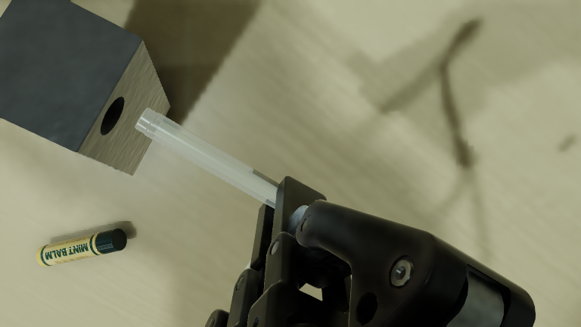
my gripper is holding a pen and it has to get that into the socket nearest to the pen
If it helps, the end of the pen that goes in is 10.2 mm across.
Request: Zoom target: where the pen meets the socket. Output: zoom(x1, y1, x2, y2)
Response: zoom(60, 20, 250, 210)
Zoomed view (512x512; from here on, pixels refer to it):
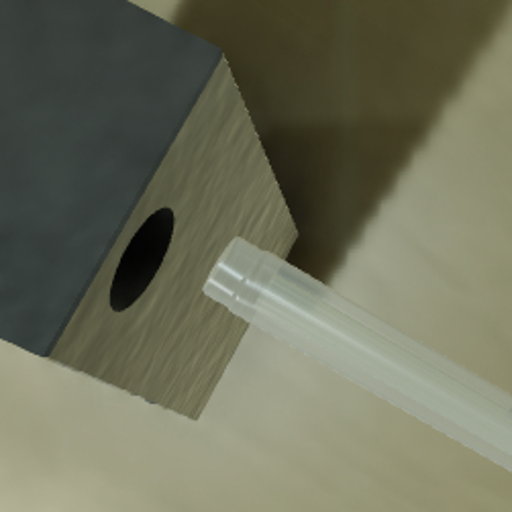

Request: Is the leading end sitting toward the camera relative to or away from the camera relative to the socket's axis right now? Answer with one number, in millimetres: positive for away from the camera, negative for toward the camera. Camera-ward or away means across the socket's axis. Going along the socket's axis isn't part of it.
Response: 3

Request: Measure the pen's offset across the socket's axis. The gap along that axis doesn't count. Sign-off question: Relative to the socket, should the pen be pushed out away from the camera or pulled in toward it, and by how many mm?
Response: In toward the camera, 3 mm

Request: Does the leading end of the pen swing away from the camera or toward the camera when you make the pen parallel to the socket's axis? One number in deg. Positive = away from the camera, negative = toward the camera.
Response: 9

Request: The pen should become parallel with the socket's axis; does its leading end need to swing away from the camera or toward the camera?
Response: Away

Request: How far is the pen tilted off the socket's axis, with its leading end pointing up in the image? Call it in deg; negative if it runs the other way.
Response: 5

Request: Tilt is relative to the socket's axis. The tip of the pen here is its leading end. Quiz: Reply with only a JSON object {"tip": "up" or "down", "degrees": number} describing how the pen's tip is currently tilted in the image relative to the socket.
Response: {"tip": "up", "degrees": 5}

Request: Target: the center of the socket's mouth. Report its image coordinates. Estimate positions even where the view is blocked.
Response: [143, 259]

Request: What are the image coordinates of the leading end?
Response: [219, 263]

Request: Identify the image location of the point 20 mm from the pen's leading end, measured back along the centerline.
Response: [344, 336]

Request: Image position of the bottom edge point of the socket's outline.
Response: [115, 311]

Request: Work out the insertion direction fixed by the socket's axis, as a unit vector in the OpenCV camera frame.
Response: [-0.89, -0.44, -0.12]

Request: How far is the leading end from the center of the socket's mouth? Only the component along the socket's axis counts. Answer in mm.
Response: 9 mm

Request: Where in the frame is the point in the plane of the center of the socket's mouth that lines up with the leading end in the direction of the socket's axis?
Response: [162, 236]

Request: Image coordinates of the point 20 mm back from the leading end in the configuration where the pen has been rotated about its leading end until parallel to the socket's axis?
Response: [348, 326]

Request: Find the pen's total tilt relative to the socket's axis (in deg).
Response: 10
